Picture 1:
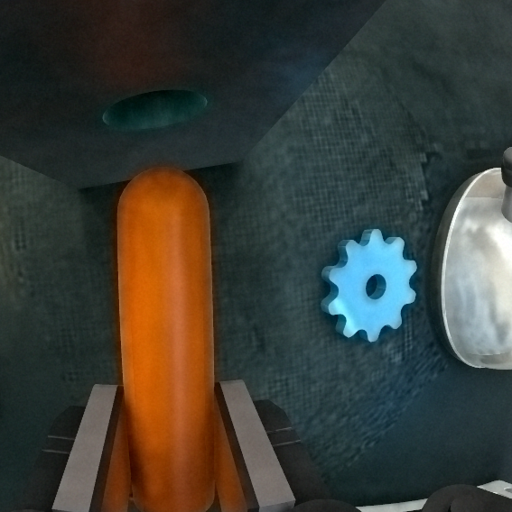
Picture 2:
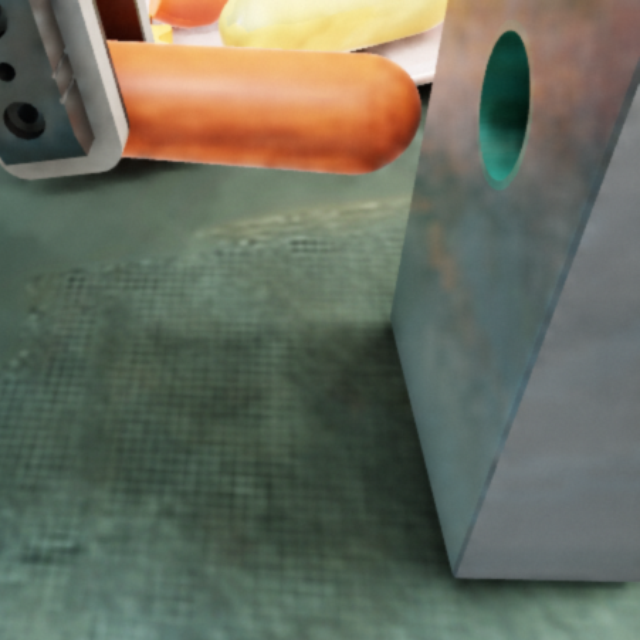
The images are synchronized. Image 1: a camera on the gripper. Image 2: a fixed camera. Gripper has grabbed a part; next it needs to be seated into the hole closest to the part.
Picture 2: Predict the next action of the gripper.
Swing the part's back end 7.4° toward the bottom of the picture and 5.1° nearer to the camera, pivoting on its leading end. Move the part 1 mm nearer to the camera. Then slide it straight in.
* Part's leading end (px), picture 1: (162, 167)
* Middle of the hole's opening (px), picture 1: (155, 111)
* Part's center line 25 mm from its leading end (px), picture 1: (165, 288)
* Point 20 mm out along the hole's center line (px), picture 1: (170, 204)
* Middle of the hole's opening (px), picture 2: (502, 107)
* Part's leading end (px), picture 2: (420, 119)
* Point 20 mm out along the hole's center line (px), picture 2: (369, 115)
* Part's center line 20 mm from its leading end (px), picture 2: (293, 111)
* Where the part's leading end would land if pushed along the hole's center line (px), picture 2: (499, 114)
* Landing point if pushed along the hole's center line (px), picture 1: (153, 114)
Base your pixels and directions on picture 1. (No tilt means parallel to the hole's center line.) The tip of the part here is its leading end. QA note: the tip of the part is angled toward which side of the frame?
Right
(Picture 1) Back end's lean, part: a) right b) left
b
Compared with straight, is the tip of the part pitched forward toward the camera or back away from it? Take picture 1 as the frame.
The tip is pitched back away from the camera.
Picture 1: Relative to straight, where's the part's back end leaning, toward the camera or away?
It's leaning toward the camera.
